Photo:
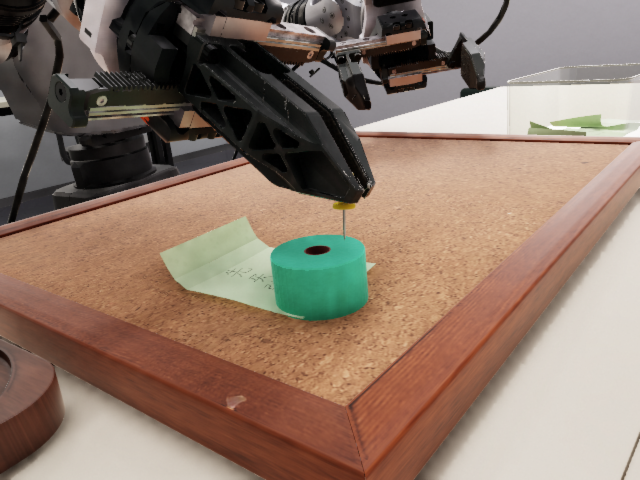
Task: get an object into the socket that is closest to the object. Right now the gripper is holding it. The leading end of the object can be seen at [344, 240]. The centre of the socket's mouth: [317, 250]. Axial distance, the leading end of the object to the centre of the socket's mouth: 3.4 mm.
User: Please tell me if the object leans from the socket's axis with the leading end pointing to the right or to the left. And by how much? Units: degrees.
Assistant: left, 4 deg

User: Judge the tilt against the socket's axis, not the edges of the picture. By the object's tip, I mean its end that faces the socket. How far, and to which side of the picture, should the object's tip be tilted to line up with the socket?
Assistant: 4° to the right

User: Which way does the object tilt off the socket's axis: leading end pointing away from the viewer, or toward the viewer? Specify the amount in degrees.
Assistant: toward, 9 deg

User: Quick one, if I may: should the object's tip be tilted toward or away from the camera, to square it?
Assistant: Away

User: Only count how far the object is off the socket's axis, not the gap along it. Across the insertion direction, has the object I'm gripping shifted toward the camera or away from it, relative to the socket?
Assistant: It has shifted toward the camera.

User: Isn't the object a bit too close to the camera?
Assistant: Yes

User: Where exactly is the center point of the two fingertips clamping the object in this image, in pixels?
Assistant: [363, 193]

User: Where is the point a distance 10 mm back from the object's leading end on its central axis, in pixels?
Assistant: [344, 211]

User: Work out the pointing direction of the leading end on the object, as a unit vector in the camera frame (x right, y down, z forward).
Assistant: [0.03, 0.98, 0.18]

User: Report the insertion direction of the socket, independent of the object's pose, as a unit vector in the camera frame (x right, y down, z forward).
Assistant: [0.09, 0.94, 0.33]

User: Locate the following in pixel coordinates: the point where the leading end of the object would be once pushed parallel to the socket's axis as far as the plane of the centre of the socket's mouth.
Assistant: [345, 249]

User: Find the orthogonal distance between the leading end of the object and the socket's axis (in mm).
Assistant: 10 mm
